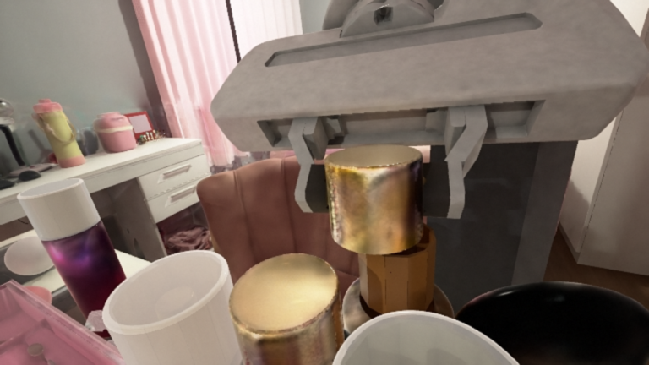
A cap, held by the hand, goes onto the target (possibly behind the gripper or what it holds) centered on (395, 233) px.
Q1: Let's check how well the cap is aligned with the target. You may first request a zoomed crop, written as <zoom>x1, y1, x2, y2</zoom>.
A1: <zoom>270, 110, 500, 340</zoom>
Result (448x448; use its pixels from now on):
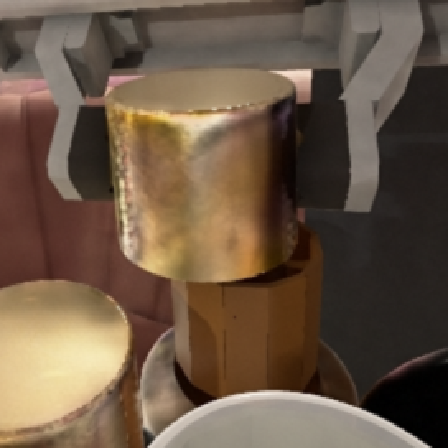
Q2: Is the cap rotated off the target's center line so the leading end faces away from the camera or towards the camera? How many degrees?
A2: 3° towards
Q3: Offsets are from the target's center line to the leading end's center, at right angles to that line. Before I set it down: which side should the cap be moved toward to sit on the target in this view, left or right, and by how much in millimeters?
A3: Right, 8.5 millimeters
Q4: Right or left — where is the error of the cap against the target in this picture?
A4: Left
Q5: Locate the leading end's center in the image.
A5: [205, 233]
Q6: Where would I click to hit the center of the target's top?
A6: [243, 241]
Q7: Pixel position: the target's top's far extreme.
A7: [240, 205]
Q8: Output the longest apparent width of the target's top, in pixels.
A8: 154
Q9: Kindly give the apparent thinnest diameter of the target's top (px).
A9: 82
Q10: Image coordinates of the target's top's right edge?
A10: [322, 243]
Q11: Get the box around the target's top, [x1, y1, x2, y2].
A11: [169, 205, 323, 287]
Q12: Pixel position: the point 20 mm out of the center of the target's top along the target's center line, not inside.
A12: [243, 162]
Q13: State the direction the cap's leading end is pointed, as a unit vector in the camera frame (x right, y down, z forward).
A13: [0.10, 0.94, 0.32]
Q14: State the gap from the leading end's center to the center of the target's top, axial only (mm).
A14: 2.7
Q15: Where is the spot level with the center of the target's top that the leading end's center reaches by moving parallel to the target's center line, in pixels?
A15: [205, 243]
